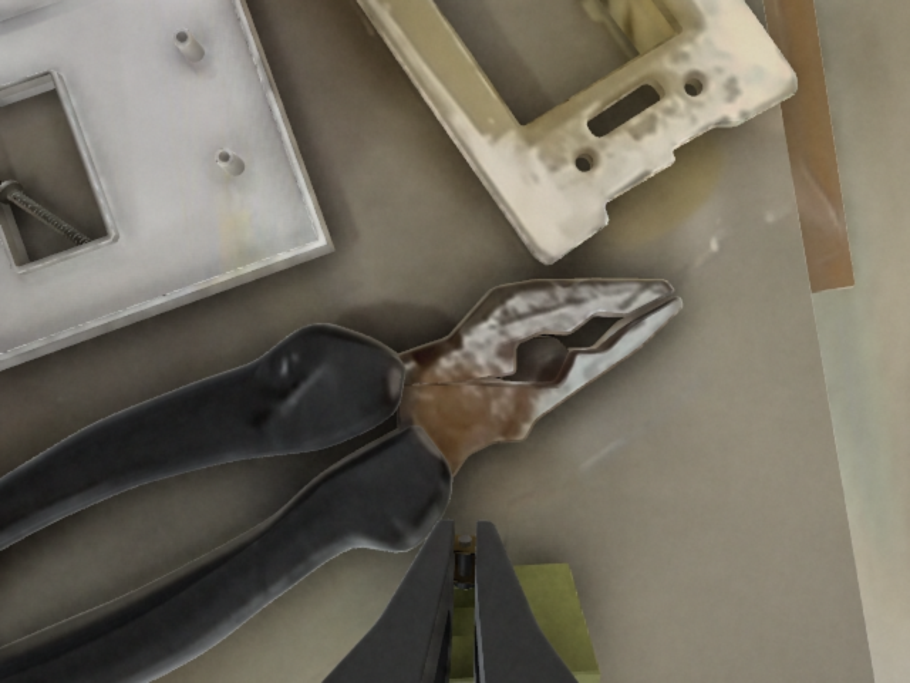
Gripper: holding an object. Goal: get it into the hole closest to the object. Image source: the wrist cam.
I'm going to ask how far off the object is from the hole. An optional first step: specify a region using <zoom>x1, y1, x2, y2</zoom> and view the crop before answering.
<zoom>370, 480, 570, 680</zoom>
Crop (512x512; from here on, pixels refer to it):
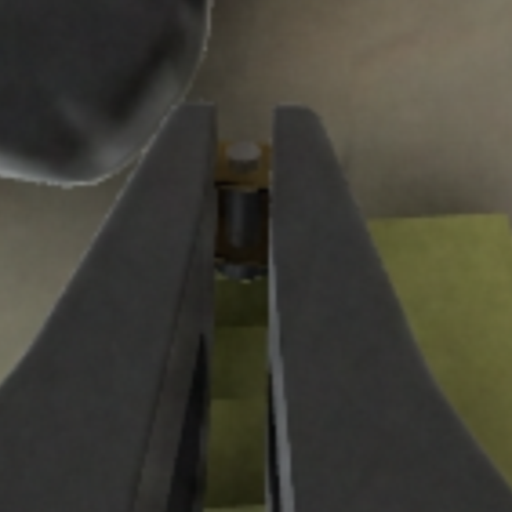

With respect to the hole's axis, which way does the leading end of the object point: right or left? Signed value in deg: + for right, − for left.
0

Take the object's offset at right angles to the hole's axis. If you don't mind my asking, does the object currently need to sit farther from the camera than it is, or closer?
farther

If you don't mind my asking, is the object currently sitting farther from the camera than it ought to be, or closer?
closer

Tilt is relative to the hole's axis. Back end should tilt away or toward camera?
toward

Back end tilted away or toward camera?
away

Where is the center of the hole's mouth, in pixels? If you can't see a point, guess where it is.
(247, 335)

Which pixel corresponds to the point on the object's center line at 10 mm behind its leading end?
(243, 153)

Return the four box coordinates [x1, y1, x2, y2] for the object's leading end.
[212, 249, 277, 291]

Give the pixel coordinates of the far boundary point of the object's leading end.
(244, 249)

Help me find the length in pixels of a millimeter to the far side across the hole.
10.7

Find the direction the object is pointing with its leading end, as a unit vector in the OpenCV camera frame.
[0.01, 0.98, 0.22]

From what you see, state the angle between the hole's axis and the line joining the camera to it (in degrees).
38°

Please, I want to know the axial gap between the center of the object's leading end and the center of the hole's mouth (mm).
11.5 mm

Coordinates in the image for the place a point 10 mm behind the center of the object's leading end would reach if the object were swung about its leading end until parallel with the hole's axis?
(243, 174)

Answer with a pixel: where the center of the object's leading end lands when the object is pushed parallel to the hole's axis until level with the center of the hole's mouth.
(246, 370)
